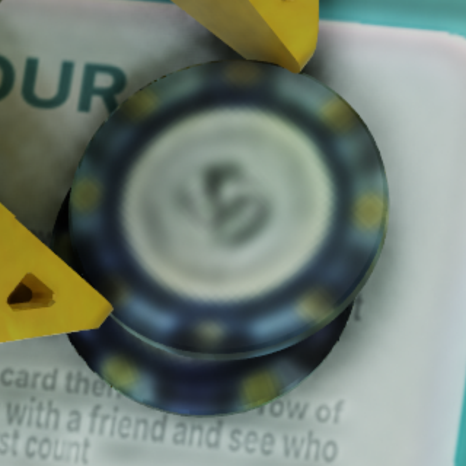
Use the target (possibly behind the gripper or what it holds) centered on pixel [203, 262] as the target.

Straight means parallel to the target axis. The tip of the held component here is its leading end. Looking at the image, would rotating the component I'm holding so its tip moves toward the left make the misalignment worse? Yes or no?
No

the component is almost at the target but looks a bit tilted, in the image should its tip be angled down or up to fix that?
its tip should be angled up.

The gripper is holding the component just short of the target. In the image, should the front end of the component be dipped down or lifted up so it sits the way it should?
up

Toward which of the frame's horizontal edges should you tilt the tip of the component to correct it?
Toward the top edge

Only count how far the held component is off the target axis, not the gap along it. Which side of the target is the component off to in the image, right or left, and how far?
Right, 3.5 mm

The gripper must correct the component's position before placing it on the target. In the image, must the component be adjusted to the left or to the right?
To the left

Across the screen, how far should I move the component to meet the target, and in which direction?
3.5 mm to the left

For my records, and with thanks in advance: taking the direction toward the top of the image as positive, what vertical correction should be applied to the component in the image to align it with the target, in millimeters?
-3.6 mm
